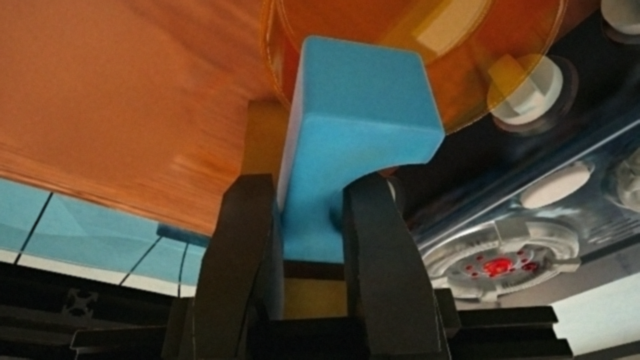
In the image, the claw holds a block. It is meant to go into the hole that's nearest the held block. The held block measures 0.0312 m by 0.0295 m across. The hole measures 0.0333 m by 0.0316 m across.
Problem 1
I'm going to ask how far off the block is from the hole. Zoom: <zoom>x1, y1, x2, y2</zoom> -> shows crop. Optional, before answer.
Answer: <zoom>100, 10, 450, 360</zoom>
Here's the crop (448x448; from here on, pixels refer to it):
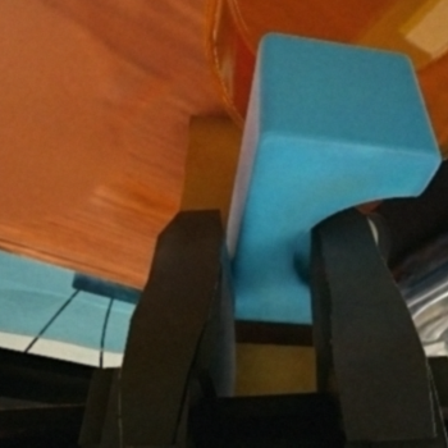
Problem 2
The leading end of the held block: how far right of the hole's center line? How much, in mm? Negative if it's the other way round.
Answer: 0.2
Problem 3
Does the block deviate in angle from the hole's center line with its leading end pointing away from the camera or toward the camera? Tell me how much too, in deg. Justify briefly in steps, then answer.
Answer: If it were straight, the block would be seen about 34° from end-on
It's seen about 33° from end-on
Its back end leans 34 - 33 = 1° toward the camera, so its leading end points away from the camera
Final answer: Away, 1°
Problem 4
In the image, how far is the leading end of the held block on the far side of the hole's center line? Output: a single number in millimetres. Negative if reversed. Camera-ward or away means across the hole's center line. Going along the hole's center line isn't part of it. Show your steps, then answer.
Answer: Leading end at (280, 275), hole at (273, 291)
Gap along the axis ≈ 3.4 mm
Pushed straight in, it lands at (277, 281)
Its miss has a component of 10.7 px away from the camera
Scale that way ≈ 3.02 px/mm
Offset = 10.7 / 3.02 = 3.5 mm
Final answer: 3.5
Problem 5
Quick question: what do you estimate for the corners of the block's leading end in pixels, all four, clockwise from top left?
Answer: (227, 227), (328, 237), (337, 327), (222, 320)
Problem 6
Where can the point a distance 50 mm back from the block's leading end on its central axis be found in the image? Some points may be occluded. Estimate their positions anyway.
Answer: (326, 146)
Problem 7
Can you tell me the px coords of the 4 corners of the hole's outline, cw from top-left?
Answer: (215, 240), (325, 250), (336, 348), (210, 341)
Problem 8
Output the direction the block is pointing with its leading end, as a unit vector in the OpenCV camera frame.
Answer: [-0.19, 0.61, 0.77]
